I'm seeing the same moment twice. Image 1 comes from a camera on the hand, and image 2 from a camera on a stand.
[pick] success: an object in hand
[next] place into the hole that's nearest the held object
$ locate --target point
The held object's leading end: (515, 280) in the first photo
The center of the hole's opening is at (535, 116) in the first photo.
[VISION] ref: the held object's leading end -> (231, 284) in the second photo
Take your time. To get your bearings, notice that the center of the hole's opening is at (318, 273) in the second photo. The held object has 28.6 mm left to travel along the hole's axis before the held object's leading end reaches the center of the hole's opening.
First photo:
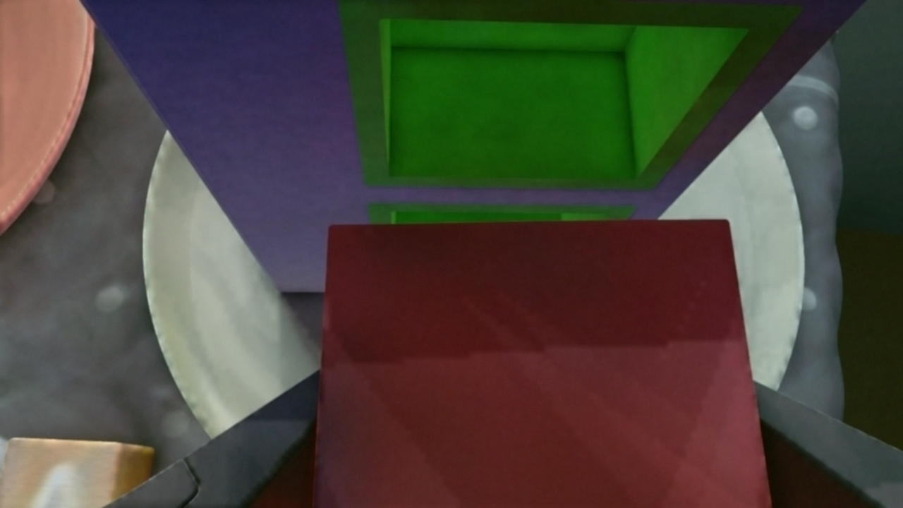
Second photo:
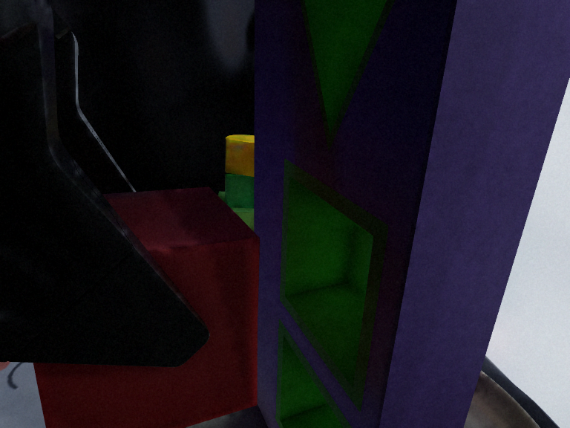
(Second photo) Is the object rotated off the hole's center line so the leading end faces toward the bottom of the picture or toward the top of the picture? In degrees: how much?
2 degrees down

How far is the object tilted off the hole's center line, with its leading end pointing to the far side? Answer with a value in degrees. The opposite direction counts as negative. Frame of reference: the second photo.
1

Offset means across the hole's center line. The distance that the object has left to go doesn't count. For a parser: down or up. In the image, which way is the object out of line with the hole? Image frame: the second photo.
up

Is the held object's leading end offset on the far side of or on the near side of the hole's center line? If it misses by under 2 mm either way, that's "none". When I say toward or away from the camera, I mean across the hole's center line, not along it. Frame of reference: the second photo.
far side

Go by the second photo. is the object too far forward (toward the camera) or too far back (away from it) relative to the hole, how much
too far back, 3.6 mm
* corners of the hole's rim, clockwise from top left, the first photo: (378, 18), (750, 28), (636, 179), (388, 176)
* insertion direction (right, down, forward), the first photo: [-0.01, -0.95, 0.30]
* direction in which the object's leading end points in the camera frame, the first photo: [0.00, -0.94, 0.33]
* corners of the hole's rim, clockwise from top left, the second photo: (289, 175), (373, 235), (352, 387), (284, 296)
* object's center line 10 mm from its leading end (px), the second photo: (199, 290)
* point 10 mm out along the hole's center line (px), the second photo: (291, 279)
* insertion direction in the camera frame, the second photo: [0.91, -0.14, 0.39]
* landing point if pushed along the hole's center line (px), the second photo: (312, 267)
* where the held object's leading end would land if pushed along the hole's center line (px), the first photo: (509, 116)
